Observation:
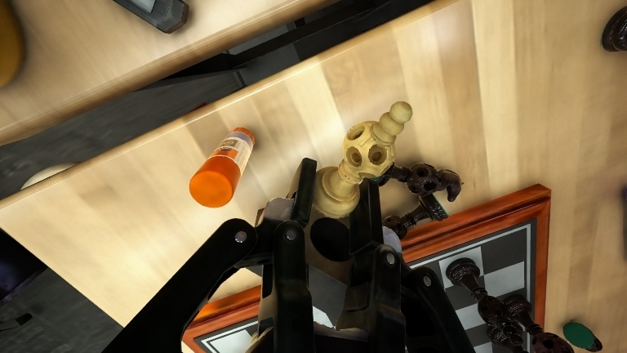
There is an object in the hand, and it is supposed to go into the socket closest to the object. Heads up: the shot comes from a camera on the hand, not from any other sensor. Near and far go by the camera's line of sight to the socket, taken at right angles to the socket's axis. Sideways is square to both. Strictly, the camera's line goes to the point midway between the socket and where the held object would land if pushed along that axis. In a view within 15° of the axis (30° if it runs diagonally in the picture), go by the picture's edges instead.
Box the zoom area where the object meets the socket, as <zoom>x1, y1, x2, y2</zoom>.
<zoom>220, 10, 500, 290</zoom>
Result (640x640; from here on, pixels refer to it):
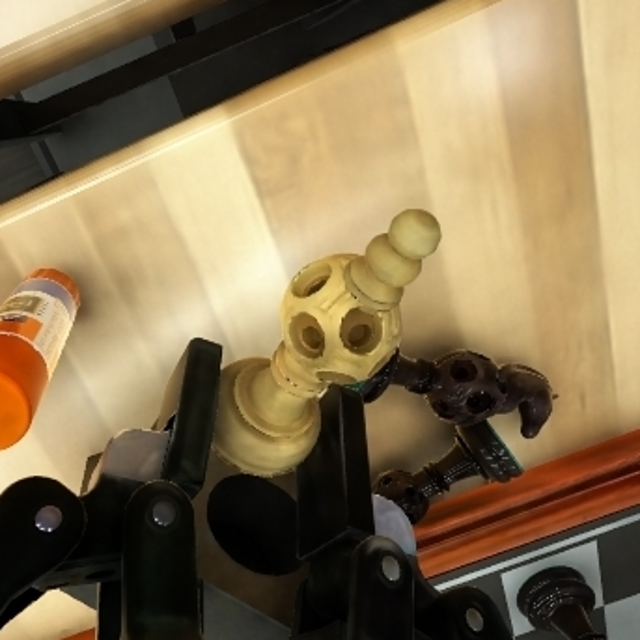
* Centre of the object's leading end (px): x=255, y=420
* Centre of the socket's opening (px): x=259, y=521
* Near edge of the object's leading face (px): x=221, y=463
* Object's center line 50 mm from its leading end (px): x=361, y=289
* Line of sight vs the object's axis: 35 degrees
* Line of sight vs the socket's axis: 44 degrees
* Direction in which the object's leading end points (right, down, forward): [-0.30, 0.50, 0.81]
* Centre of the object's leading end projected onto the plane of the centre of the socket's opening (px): x=212, y=489
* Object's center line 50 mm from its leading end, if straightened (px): x=365, y=243

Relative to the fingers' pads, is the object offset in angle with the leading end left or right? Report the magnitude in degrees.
Right, 4 degrees

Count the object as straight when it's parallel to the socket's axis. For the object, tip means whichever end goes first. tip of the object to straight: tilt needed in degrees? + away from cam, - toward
-17°

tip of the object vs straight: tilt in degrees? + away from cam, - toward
+17°

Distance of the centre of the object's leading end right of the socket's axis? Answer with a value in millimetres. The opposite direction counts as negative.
-15

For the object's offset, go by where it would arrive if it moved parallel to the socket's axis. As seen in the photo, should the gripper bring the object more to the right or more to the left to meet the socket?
It should bring it more to the right.
